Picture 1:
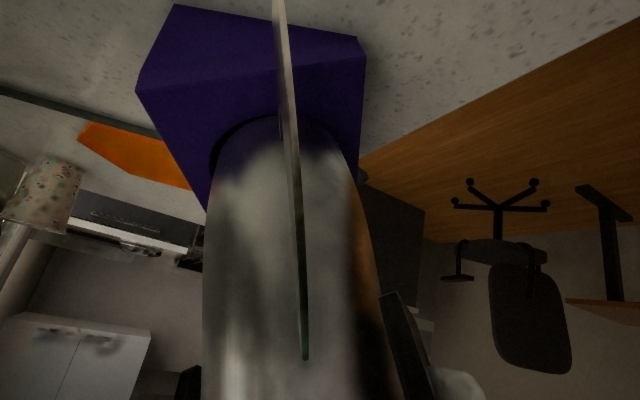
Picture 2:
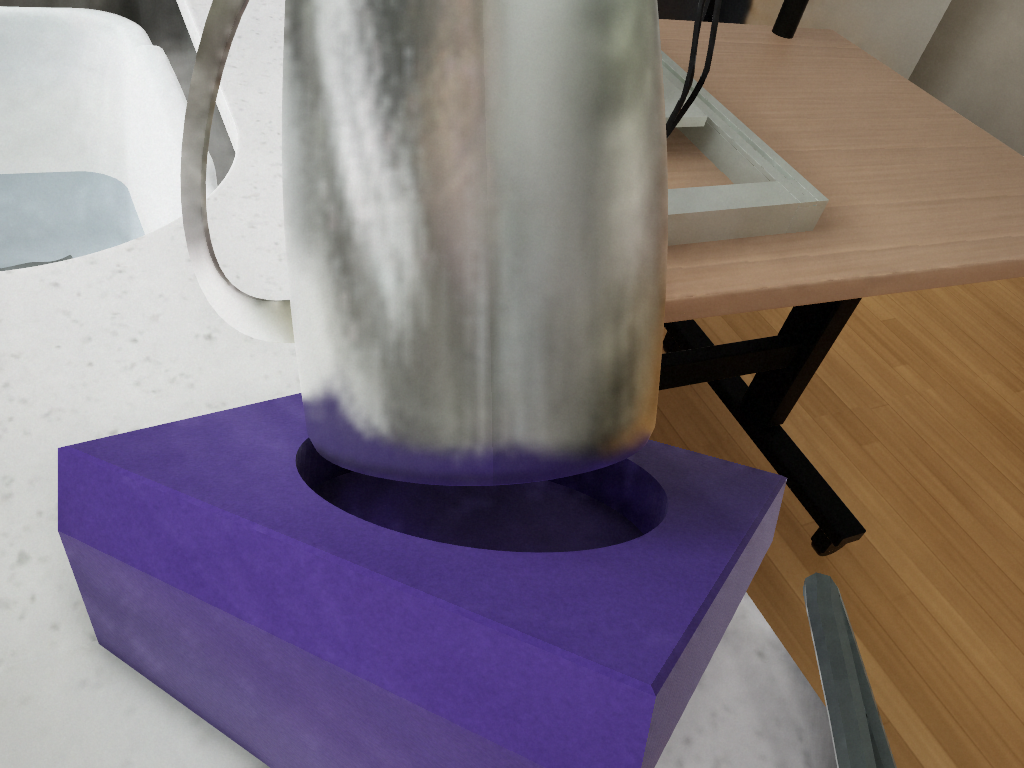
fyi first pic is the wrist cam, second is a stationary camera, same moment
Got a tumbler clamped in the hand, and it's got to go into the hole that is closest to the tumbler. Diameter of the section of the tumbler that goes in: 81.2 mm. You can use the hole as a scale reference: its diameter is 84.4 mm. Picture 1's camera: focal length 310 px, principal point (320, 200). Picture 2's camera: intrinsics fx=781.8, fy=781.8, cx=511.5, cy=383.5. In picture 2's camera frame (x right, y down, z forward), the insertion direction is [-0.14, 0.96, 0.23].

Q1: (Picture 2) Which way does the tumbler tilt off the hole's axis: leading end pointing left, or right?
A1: right
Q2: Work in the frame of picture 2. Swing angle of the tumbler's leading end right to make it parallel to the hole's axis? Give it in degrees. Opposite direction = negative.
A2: -9
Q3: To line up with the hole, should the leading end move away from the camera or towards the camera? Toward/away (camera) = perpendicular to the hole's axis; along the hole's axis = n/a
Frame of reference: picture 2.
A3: towards
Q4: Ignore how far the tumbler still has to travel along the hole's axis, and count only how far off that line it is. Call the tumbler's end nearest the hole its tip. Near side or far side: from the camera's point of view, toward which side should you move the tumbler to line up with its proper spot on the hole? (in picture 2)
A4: Near side
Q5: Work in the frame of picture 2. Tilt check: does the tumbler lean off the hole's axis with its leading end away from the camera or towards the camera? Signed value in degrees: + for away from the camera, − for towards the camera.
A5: -1
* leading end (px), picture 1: (282, 168)
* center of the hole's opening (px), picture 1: (275, 167)
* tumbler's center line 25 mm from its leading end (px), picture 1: (284, 195)
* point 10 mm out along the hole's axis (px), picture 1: (277, 178)
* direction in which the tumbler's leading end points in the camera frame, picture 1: [-0.14, -0.69, 0.71]
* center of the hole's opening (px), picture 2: (484, 467)
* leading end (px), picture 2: (482, 432)
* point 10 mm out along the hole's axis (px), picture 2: (490, 426)
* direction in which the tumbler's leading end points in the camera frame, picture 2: [0.01, 0.97, 0.22]
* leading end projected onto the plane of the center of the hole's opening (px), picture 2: (479, 458)
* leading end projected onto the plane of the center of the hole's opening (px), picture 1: (280, 162)
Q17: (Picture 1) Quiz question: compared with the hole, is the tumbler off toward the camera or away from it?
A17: Toward it
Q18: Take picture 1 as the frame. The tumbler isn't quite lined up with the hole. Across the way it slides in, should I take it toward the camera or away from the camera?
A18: away
